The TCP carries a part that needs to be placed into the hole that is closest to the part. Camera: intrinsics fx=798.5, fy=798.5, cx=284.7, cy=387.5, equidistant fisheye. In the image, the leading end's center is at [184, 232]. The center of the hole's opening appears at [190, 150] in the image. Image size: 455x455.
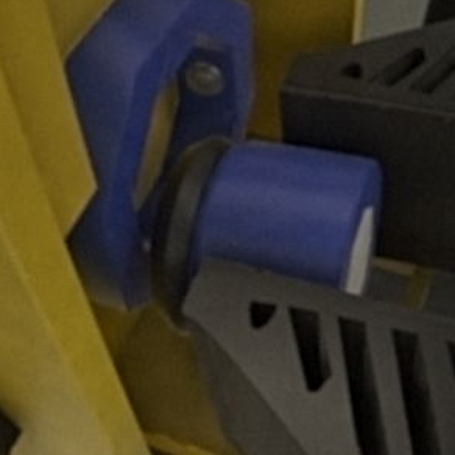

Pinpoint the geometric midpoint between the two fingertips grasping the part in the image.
[265, 250]
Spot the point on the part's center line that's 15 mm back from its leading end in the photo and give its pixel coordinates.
[317, 256]
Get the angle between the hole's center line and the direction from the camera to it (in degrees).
70 degrees
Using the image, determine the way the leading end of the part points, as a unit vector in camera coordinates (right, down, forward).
[-0.96, -0.22, 0.19]
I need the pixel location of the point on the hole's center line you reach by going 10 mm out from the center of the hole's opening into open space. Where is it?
[274, 172]
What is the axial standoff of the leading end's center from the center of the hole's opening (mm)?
2.5 mm
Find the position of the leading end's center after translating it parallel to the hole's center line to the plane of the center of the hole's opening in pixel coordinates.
[163, 226]
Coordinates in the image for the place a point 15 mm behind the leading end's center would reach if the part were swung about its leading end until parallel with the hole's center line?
[314, 270]
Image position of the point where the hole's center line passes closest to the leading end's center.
[211, 156]
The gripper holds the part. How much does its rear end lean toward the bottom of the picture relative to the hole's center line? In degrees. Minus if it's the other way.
-6
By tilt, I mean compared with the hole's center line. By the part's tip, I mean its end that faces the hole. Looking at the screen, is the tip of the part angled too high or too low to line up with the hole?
Too low
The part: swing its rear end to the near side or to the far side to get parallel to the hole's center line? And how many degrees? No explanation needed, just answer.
far side, 1 degree
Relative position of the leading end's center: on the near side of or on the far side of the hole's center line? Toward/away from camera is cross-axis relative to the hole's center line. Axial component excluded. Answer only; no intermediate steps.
near side
